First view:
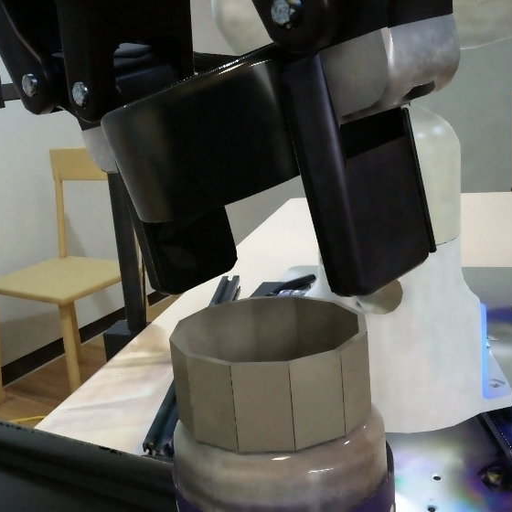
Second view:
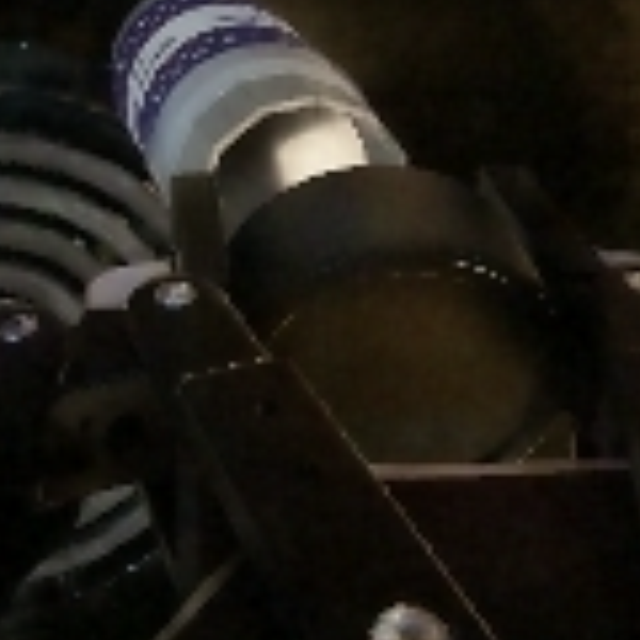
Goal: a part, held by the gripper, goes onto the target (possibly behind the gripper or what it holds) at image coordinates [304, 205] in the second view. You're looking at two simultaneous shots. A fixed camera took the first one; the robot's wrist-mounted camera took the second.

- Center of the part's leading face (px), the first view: (248, 177)
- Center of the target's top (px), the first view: (267, 326)
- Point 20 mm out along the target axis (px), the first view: (258, 228)
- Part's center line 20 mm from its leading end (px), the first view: (212, 74)
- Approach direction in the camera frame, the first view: [0.12, 0.97, 0.23]
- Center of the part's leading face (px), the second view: (365, 290)
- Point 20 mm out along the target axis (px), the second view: (340, 250)
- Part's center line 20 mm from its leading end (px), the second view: (394, 386)
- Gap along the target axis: 30.5 mm
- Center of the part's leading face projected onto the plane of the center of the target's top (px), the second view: (306, 215)
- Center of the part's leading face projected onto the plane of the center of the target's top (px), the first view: (262, 329)
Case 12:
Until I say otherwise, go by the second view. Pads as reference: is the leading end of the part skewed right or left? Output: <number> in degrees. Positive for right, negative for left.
0
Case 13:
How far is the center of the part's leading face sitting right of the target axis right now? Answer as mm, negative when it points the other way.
+0.4
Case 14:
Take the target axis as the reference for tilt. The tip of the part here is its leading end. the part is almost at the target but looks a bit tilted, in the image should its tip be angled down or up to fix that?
its tip should be angled down.
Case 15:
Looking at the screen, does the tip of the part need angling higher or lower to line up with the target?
Lower
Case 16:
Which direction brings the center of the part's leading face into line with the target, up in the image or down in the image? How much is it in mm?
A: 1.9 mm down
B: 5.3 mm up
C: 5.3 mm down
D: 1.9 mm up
D
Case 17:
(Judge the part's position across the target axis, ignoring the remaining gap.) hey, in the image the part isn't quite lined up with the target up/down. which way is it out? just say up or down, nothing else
down
